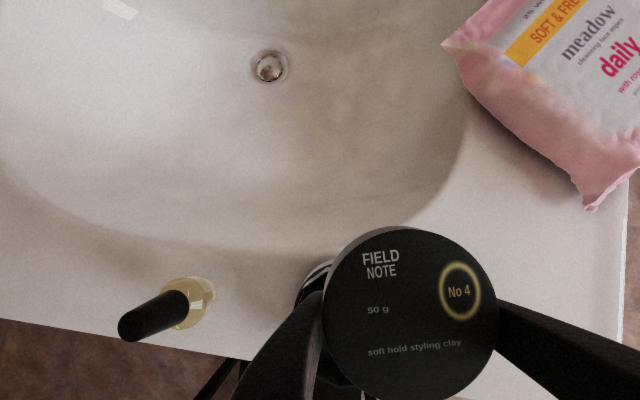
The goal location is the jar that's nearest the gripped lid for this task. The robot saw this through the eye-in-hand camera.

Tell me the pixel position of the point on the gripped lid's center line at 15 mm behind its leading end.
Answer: (407, 313)

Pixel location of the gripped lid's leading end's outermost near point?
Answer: (373, 229)

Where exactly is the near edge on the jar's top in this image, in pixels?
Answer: (327, 271)

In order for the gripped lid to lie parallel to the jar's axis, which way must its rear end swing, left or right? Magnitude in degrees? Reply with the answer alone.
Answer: Left, 1°

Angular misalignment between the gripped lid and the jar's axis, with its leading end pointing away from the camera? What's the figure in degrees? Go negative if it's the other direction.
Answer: -4

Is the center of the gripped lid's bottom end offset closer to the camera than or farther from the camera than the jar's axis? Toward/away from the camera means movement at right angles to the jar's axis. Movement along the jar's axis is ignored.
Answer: Closer

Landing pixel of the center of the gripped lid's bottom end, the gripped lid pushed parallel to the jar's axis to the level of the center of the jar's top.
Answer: (389, 289)

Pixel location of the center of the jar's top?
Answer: (346, 327)

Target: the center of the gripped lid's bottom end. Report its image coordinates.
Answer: (397, 300)

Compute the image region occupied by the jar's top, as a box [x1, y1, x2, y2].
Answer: [290, 269, 405, 388]

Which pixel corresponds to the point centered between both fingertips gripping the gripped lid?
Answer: (391, 301)

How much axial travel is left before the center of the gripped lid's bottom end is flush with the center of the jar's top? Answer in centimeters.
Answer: 2.13 cm

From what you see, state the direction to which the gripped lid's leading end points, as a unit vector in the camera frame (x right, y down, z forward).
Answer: [0.03, 0.01, 1.00]
